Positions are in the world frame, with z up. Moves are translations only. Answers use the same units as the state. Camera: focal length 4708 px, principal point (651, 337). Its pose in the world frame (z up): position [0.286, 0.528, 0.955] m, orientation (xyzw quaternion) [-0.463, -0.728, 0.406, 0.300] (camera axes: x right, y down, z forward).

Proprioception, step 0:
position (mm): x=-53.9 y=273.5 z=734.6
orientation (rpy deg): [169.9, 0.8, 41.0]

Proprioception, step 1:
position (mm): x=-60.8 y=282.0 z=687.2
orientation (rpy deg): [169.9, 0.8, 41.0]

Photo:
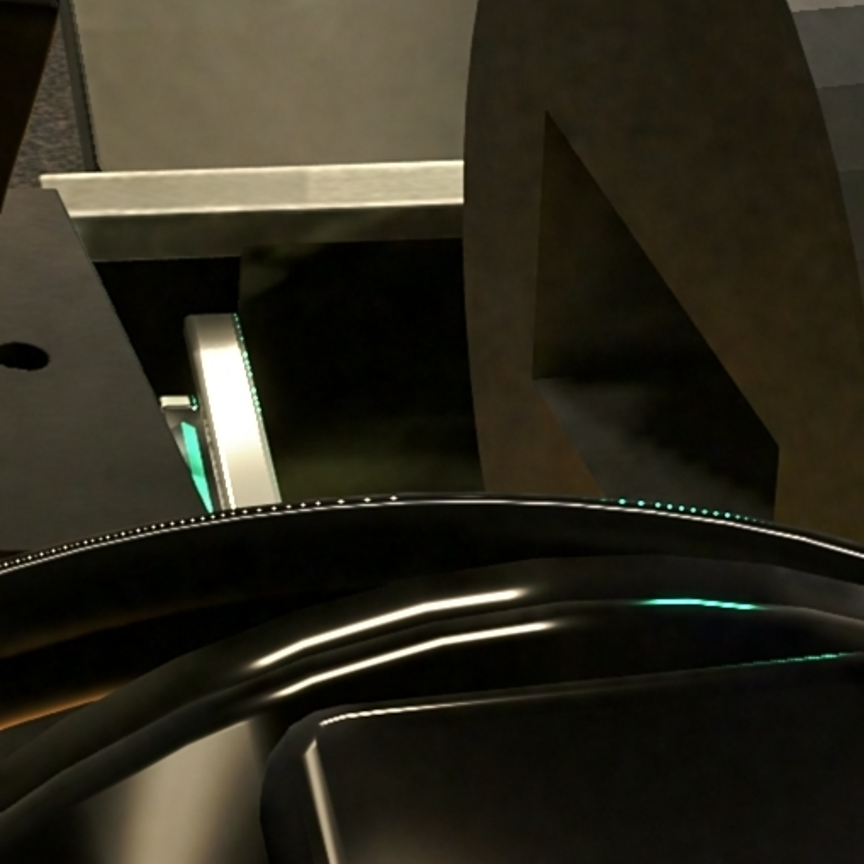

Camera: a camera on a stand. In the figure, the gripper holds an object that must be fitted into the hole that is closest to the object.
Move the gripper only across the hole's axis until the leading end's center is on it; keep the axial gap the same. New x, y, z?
x=-58.4 y=284.1 z=692.0
